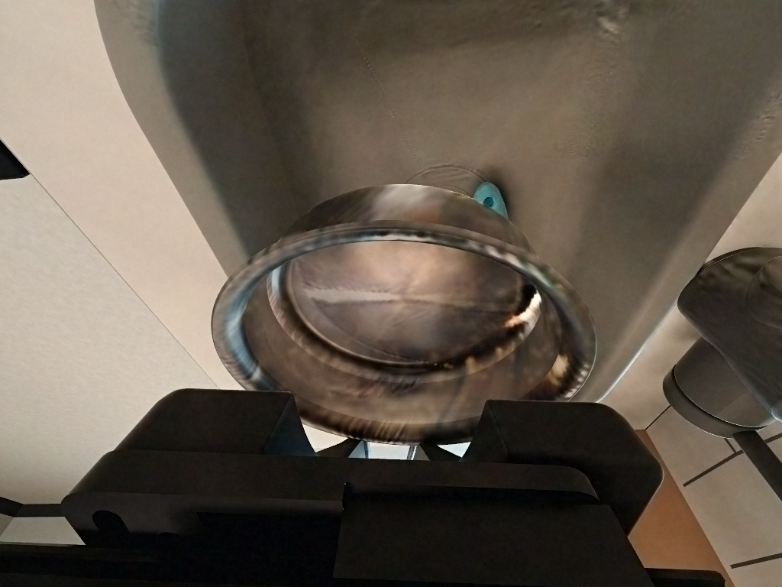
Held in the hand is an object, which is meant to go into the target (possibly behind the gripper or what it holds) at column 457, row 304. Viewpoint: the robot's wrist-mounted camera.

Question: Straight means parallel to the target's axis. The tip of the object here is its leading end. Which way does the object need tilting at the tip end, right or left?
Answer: Left
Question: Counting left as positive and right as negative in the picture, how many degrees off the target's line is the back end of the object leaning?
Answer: 5°
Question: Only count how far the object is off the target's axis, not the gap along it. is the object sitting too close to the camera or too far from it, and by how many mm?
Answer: too close to the camera, 23.1 mm
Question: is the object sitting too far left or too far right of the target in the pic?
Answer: too far left
